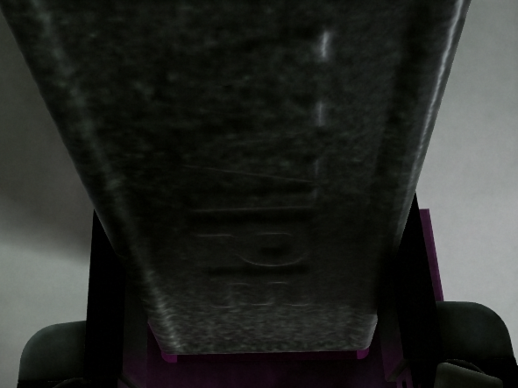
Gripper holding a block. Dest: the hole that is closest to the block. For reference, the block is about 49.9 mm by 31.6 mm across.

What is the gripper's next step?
Tilt the block's rear end 5° to the near side, pivoting on its leading end. Then slide it straight in.

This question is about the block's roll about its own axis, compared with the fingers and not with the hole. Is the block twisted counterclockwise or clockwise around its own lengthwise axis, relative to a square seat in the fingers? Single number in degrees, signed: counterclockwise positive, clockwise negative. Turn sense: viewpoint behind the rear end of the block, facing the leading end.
-1

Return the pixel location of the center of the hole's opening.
(263, 297)

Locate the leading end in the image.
(263, 294)

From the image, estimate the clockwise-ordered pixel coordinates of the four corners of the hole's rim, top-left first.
(167, 242), (357, 237), (370, 358), (160, 362)

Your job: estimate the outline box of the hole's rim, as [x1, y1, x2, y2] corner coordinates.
[160, 237, 370, 362]

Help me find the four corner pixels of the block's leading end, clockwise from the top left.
(169, 244), (356, 238), (370, 352), (161, 357)

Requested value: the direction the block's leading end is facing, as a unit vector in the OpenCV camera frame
[0.07, 0.54, 0.84]

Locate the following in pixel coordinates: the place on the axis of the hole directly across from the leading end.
(262, 294)

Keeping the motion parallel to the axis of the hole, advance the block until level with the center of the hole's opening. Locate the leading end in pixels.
(263, 298)
